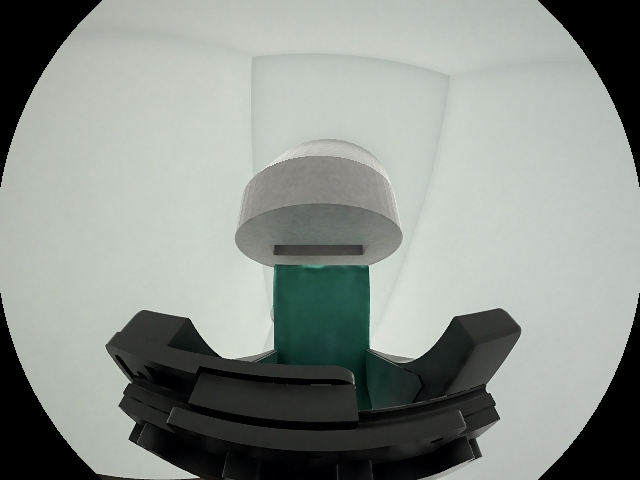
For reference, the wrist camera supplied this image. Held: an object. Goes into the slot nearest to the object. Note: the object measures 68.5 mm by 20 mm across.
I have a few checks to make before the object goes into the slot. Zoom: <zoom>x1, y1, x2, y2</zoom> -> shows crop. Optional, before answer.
<zoom>230, 200, 410, 380</zoom>
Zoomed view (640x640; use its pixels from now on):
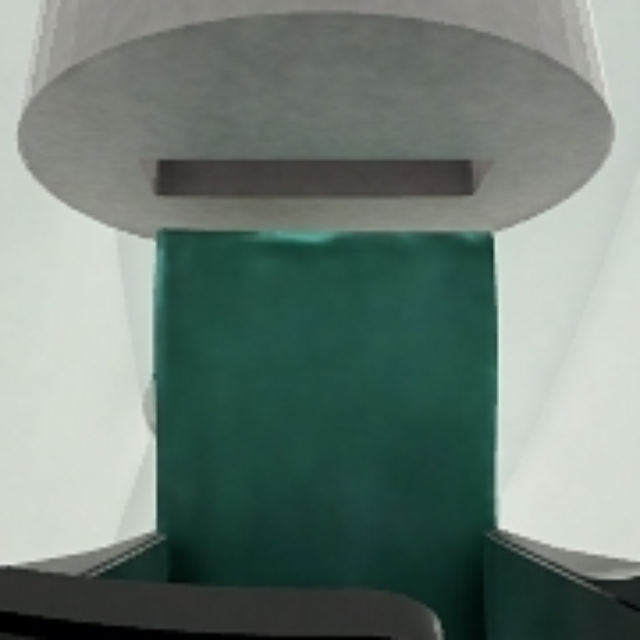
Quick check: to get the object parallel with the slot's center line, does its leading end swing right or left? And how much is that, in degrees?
left, 0.7°
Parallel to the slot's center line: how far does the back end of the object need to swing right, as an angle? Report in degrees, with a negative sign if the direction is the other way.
+0.7
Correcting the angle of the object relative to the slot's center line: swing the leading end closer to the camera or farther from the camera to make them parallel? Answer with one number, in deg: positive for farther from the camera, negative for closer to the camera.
+0.6
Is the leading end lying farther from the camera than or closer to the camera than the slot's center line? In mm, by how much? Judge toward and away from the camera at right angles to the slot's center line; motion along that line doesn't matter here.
farther, 10.4 mm
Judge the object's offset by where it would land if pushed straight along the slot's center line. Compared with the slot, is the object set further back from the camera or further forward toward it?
Further back
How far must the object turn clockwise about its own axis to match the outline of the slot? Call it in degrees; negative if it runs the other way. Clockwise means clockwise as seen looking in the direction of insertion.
+0.2
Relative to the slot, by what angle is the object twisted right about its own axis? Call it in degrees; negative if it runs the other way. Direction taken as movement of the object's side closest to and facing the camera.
-0.2
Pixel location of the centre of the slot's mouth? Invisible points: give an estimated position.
[316, 179]
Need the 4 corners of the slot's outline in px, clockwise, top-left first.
[137, 158], [495, 159], [473, 196], [155, 196]
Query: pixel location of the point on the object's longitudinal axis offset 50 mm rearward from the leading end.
[325, 483]
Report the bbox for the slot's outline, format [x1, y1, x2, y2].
[137, 158, 495, 196]
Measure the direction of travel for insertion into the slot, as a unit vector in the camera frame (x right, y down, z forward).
[-0.01, -0.91, 0.41]
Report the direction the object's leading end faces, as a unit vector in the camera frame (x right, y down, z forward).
[0.00, -0.92, 0.40]
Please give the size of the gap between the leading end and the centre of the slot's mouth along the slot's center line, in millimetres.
10.5 mm
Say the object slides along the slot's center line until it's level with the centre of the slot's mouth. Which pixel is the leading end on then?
[324, 197]
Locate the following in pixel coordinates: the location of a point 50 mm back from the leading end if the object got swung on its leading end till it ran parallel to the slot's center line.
[328, 483]
